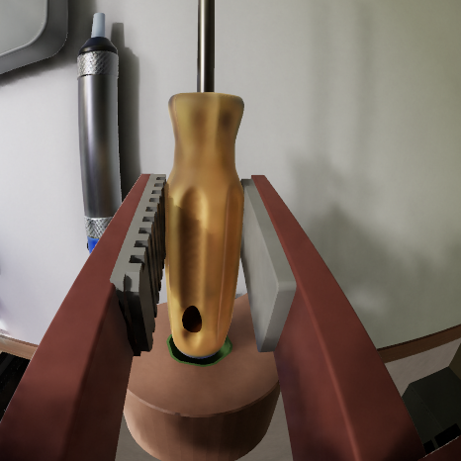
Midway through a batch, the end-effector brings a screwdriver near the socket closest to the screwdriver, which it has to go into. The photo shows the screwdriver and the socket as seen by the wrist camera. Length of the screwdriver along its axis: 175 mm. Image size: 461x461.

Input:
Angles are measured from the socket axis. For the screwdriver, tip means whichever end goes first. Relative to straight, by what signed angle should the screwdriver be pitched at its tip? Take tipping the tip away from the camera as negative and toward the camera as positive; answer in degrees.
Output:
+3°
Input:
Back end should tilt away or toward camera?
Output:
away
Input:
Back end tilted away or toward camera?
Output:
toward
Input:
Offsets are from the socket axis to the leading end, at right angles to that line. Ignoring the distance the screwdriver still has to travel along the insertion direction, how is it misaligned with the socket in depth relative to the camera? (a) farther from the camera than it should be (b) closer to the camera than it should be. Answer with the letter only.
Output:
b
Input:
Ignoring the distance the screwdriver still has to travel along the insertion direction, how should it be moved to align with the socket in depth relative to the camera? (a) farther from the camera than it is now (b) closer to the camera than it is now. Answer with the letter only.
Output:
a
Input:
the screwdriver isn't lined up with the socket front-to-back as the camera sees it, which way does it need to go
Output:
back, away from the camera
